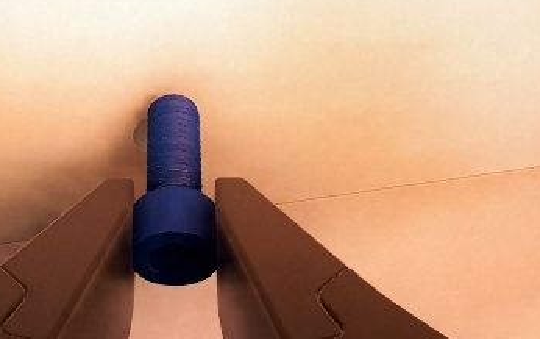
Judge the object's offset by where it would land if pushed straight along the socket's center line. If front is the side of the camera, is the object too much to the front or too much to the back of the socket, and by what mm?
Too much to the front, 7 mm.
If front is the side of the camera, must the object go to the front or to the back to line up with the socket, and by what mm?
To the back, 7 mm.
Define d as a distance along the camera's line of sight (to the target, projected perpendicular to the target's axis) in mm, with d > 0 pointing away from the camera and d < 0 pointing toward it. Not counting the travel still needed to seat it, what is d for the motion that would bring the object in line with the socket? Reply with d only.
7
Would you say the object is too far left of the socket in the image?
No
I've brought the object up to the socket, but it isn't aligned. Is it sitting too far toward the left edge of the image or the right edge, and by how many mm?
The right edge, 3 mm
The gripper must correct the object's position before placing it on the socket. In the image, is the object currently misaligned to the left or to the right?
To the right
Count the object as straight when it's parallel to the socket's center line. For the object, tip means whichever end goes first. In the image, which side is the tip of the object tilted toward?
Right
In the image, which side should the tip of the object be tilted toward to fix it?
Left
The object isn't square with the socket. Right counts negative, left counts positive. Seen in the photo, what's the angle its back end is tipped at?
9.6°
